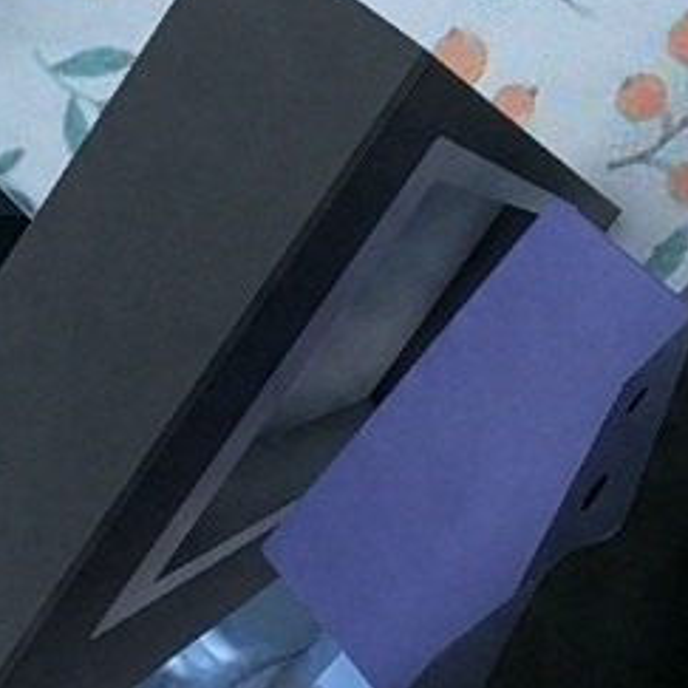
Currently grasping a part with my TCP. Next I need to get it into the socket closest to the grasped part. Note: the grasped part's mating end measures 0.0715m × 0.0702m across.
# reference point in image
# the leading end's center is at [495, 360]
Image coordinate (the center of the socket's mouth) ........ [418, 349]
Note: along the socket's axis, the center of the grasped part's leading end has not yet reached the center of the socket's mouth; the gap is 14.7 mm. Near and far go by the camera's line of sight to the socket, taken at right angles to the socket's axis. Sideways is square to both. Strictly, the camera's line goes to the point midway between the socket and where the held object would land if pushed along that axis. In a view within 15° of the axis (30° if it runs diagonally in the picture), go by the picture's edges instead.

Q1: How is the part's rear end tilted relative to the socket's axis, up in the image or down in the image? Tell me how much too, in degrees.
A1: Down, 5 degrees
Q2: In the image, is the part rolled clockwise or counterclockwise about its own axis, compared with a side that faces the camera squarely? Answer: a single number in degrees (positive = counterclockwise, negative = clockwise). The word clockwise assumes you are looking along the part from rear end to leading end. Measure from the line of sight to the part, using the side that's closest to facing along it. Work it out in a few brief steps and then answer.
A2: Across its leading end, its midline runs from [389, 486] to [600, 235]
Square to the camera, that would run from [363, 495] to [605, 248]
So it's rolled about 17° counterclockwise
Answer: 17
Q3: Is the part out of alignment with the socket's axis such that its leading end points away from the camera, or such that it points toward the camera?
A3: Away
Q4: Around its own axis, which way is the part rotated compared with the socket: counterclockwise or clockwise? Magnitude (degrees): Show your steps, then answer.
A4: Across its leading end, its midline runs from [389, 486] to [600, 235]
Matched to the socket, that would run from [397, 482] to [597, 232]
So it's rolled about 5° clockwise
Answer: Clockwise, 5 degrees
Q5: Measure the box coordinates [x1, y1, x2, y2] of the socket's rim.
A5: [148, 178, 562, 588]
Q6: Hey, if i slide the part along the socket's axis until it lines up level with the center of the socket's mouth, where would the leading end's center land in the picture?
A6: [444, 319]
